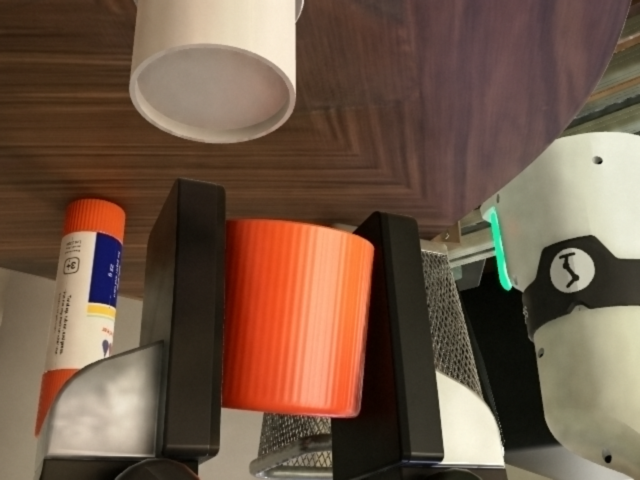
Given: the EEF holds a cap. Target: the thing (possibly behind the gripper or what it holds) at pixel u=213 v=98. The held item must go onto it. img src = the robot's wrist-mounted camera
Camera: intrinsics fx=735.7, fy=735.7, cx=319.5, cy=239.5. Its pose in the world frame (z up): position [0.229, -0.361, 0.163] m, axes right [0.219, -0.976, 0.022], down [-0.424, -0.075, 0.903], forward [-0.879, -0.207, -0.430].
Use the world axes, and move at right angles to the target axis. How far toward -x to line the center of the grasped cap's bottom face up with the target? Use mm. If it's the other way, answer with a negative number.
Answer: -12.0
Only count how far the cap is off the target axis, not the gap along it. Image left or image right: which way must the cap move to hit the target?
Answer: Image left
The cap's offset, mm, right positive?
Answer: 11.3 mm
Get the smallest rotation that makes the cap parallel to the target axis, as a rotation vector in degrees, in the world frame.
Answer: [3, 15, 0]
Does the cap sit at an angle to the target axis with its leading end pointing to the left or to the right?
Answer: Right
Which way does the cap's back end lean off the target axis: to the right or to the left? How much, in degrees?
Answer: Left, 5°
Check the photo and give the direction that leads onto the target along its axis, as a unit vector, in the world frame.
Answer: [0.00, 0.00, -1.00]
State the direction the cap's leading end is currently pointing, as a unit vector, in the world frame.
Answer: [0.26, -0.06, -0.97]
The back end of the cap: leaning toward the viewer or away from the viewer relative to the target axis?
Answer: Away
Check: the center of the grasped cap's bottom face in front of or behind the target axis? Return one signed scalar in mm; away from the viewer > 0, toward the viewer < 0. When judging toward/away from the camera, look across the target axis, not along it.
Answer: +13.5
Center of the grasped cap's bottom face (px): [286, 240]
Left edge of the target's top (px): [129, 95]
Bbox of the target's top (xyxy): [129, 43, 295, 143]
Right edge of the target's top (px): [296, 101]
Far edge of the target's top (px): [216, 143]
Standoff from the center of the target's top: 16.0 mm
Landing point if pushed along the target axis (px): [286, 151]
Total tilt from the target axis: 15°
